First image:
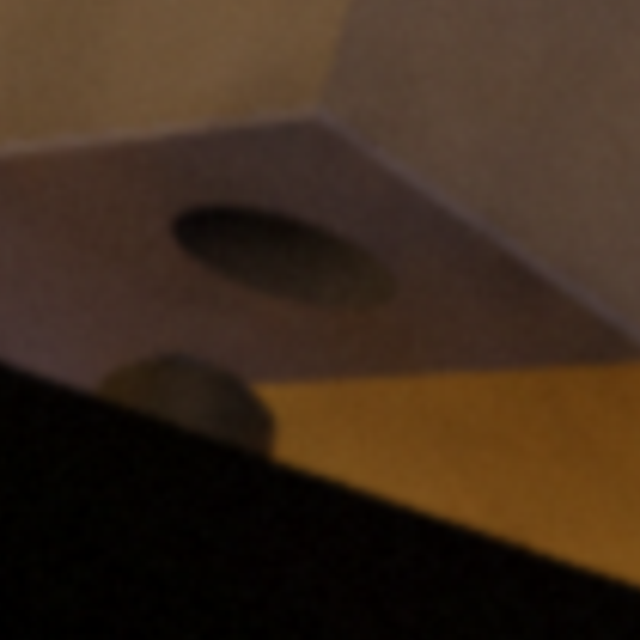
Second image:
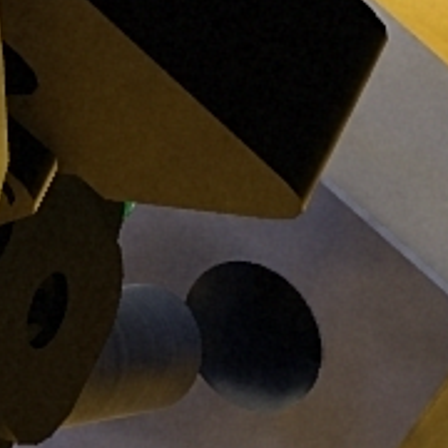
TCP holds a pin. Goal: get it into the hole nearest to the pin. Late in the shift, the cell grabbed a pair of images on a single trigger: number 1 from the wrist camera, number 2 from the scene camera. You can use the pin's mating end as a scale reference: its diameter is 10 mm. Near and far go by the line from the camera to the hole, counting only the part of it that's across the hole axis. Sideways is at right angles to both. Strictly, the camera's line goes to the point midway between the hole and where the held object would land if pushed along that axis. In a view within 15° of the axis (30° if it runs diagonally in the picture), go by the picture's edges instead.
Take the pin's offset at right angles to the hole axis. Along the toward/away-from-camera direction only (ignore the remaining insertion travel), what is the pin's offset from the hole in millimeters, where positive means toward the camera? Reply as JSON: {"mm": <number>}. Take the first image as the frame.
{"mm": 2.6}
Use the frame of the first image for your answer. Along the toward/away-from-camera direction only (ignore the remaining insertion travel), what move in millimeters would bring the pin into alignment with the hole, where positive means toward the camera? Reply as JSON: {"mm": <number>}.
{"mm": -2.6}
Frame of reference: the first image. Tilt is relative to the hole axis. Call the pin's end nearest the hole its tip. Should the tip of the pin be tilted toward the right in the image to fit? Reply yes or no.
yes
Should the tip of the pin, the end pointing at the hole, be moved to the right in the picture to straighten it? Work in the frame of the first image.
Yes
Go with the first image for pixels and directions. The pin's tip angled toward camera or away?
away
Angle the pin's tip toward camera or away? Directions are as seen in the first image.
toward
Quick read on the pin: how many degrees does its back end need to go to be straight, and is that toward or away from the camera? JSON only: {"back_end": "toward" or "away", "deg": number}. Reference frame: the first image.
{"back_end": "away", "deg": 15}
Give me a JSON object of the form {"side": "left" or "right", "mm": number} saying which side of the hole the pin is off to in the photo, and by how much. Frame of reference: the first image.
{"side": "left", "mm": 2.7}
